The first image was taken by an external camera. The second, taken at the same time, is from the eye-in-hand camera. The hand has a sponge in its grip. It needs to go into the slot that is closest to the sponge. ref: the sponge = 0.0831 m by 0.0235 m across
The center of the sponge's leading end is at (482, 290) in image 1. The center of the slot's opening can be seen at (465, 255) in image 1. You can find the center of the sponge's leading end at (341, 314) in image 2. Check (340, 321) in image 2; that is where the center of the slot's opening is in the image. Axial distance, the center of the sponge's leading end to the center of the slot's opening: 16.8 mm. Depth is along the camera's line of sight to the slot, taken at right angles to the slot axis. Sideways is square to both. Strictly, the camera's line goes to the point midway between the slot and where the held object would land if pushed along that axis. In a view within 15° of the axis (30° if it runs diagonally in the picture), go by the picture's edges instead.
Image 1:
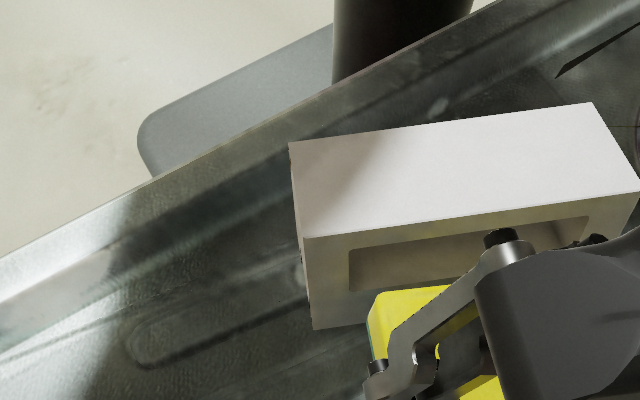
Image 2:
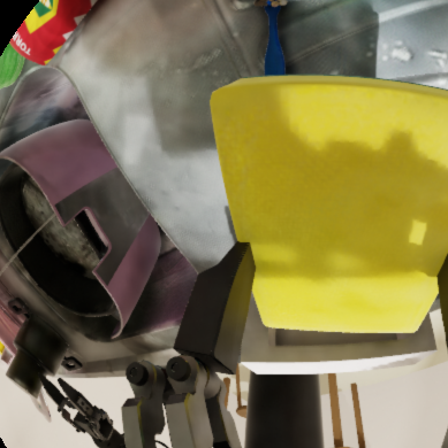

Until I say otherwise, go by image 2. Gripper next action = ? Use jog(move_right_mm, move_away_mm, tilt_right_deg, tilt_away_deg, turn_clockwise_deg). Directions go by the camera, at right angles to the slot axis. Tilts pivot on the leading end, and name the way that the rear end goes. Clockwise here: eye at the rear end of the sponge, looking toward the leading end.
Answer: jog(0.5, 1.9, 3, -10, -6)
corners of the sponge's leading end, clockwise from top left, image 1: (376, 290), (604, 265), (575, 290), (365, 315)
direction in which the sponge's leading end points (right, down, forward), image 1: [-0.15, -0.86, 0.48]
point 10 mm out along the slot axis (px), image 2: (341, 316)
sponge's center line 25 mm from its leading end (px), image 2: (344, 287)
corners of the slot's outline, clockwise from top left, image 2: (269, 302), (404, 297), (412, 337), (267, 346)
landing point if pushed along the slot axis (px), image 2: (338, 324)
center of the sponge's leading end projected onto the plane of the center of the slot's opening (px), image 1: (469, 252)

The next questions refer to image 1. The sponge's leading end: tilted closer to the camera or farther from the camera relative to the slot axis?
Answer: closer

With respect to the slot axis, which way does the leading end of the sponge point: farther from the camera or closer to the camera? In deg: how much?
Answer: 10 deg closer

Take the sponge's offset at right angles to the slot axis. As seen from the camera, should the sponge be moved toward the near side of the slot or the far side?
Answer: far

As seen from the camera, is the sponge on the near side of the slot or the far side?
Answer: near
